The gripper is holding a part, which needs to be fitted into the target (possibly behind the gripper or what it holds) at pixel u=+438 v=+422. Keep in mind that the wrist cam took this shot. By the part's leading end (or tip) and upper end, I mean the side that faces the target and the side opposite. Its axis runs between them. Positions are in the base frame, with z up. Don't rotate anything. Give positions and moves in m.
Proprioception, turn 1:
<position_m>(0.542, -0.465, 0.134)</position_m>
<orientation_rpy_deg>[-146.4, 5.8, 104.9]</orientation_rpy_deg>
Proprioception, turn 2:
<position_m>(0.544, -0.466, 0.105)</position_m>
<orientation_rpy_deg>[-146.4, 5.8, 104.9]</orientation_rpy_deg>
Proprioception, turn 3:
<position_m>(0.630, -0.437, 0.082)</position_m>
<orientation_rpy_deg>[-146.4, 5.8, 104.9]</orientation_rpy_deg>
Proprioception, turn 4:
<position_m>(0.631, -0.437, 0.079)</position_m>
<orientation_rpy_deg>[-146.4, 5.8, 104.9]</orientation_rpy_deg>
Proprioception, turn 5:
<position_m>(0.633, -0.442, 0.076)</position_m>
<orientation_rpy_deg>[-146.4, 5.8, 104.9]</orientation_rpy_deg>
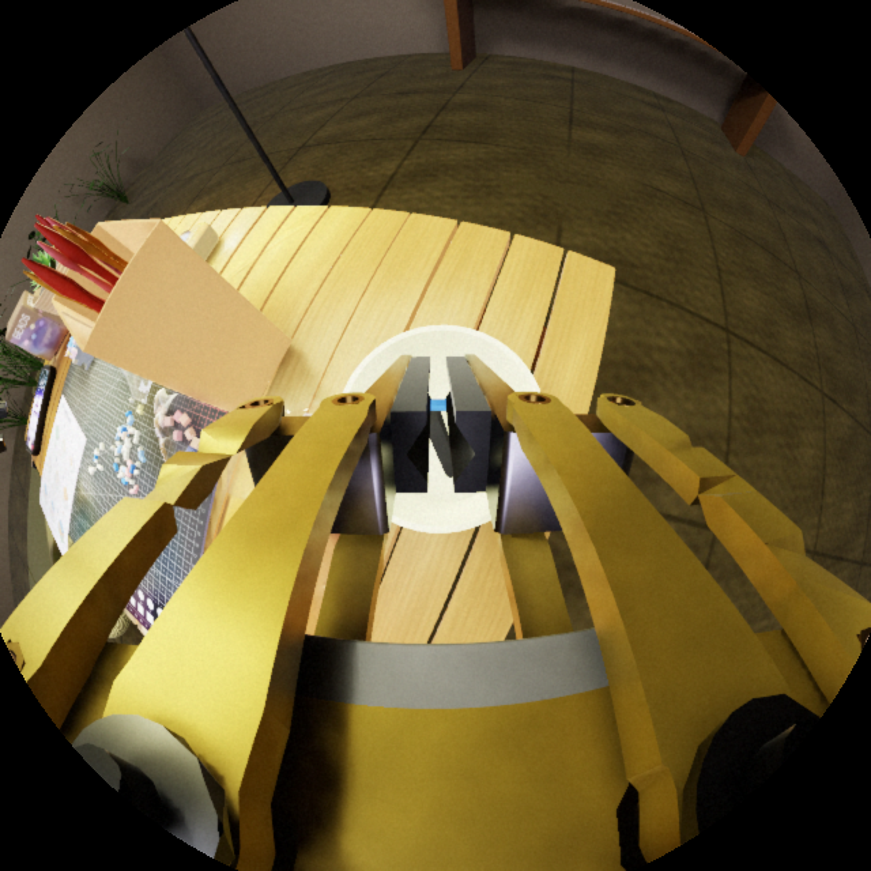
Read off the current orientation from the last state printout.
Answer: [-146.4, 5.8, 104.9]

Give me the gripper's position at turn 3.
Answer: (0.630, -0.437, 0.082)
